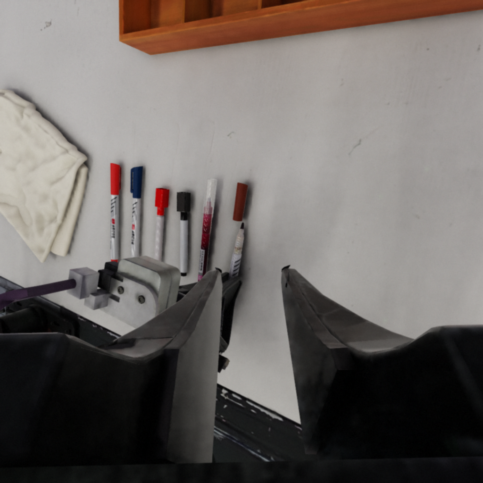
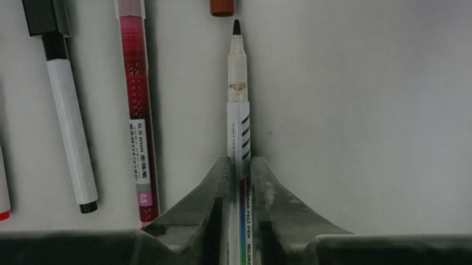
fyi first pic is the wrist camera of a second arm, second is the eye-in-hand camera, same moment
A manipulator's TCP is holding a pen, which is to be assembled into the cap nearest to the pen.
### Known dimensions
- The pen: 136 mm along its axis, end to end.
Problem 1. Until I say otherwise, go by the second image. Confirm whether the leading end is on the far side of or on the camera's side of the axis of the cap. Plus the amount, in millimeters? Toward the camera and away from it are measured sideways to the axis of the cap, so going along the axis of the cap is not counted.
2.7 mm to the far side
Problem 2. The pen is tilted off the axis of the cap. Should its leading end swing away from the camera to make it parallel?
No
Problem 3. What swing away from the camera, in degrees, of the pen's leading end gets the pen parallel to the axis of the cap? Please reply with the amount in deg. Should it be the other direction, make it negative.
-4
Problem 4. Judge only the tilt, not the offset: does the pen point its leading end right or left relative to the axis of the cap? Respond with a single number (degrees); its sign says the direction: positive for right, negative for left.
0
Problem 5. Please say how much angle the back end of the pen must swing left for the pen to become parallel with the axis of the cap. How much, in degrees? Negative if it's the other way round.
0
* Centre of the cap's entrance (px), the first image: (237, 220)
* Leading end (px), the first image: (243, 222)
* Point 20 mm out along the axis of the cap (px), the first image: (235, 237)
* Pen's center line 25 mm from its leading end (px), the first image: (239, 243)
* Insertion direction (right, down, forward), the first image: [0.14, -0.95, -0.27]
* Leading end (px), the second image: (236, 19)
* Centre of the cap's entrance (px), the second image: (222, 14)
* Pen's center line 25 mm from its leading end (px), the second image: (237, 76)
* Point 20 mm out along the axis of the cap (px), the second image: (223, 61)
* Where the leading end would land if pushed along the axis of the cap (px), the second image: (236, 15)
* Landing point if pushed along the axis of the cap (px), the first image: (243, 221)
